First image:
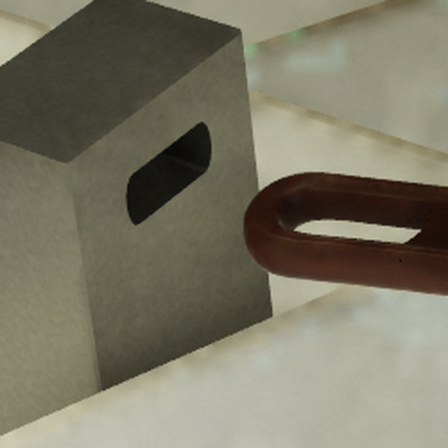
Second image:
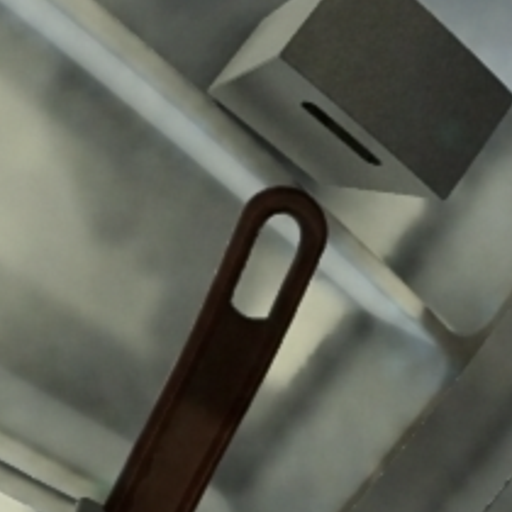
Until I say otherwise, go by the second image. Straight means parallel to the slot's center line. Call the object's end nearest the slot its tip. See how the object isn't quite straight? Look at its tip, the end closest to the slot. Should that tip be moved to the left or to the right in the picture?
Right

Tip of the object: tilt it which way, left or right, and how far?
13° to the right

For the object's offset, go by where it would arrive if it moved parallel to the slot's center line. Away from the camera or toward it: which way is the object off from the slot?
away

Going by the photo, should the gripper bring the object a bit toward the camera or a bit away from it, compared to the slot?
A bit toward the camera, 4.9 mm.
